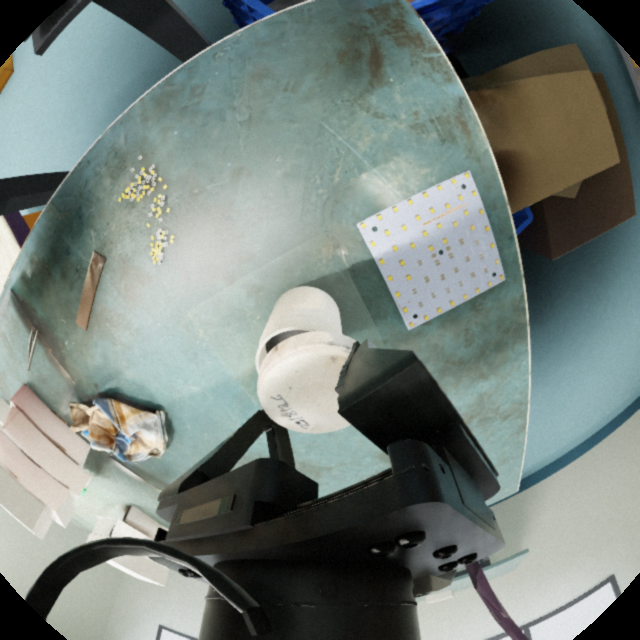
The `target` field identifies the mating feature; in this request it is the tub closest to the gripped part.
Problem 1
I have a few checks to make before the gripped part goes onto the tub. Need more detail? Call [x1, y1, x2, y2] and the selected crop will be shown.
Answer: [230, 240, 470, 480]
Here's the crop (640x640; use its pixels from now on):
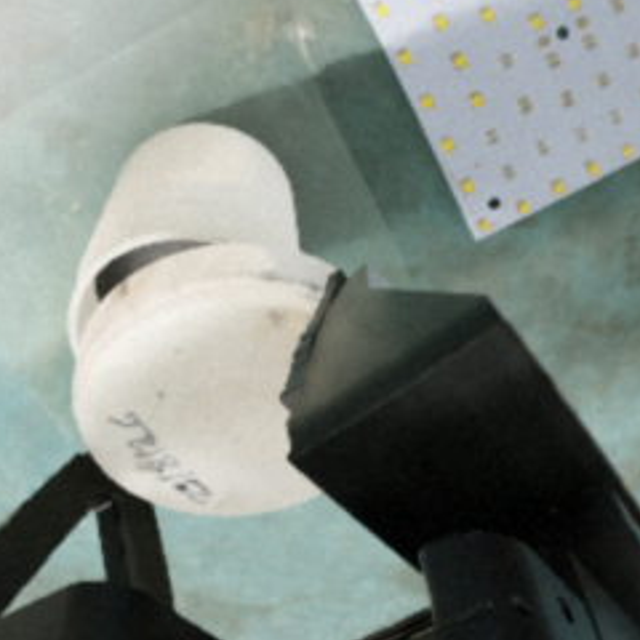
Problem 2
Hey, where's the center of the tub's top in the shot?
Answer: (184, 337)
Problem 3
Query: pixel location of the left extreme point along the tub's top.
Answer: (66, 325)
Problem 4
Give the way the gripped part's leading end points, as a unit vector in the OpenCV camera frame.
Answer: [-0.08, -0.51, 0.85]
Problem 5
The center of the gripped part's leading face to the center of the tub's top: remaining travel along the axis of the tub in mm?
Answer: 15.2 mm
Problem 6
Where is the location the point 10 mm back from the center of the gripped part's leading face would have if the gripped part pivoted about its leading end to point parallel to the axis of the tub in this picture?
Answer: (231, 400)
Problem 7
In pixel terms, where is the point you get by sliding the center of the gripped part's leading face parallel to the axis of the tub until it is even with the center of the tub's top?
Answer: (234, 327)
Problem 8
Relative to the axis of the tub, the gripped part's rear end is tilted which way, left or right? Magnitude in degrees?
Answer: 6 degrees right
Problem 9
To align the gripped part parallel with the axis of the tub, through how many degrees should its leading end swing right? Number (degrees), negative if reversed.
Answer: 6
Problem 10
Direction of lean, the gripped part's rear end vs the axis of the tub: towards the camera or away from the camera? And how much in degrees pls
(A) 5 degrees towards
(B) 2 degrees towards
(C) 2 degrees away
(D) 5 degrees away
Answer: D
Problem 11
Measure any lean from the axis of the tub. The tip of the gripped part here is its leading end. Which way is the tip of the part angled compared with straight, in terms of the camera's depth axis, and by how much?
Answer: Toward the camera, 5°
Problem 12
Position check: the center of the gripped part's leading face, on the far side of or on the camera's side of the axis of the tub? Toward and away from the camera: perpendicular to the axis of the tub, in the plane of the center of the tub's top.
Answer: Camera's side
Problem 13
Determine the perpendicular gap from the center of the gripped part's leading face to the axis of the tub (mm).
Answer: 11.5
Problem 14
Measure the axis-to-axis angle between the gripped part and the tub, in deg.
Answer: 8
